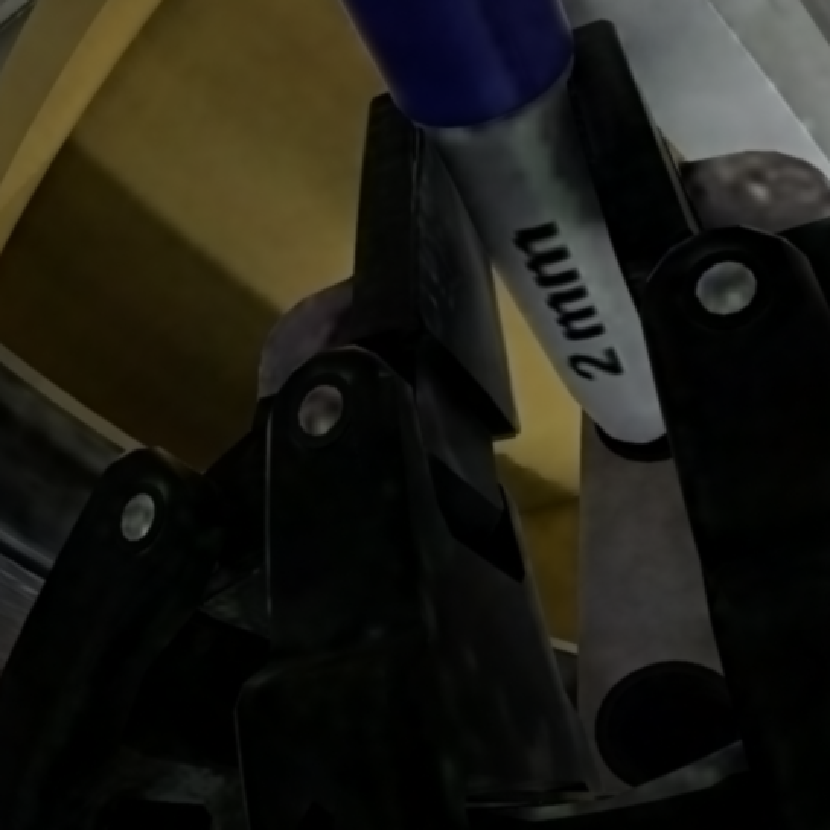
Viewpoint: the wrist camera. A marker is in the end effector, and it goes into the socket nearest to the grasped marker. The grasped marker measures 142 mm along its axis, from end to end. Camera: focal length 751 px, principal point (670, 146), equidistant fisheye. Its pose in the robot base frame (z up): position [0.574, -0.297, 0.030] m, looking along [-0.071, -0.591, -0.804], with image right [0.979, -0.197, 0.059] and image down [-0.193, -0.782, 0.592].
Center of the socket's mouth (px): (654, 411)
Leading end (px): (644, 419)
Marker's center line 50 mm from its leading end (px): (564, 259)
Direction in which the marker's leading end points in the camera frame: [0.19, 0.72, 0.67]
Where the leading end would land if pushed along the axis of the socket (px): (656, 447)
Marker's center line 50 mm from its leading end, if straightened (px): (566, 232)

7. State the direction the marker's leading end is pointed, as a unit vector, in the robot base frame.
[0.00, -0.99, -0.10]

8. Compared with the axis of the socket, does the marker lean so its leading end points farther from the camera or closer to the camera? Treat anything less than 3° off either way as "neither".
Farther

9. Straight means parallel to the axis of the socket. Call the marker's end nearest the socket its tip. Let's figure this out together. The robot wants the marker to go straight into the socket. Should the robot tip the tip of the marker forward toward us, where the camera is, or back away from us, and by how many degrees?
Forward toward us, 6 degrees.

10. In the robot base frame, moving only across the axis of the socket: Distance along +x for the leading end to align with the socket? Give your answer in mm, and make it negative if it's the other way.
-0.1

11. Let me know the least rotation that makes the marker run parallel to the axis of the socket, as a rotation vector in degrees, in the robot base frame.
[-6, 0, 0]

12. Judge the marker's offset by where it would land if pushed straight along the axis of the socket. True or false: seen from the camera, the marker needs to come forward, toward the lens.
False

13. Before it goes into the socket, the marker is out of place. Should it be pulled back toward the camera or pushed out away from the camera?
Pushed out
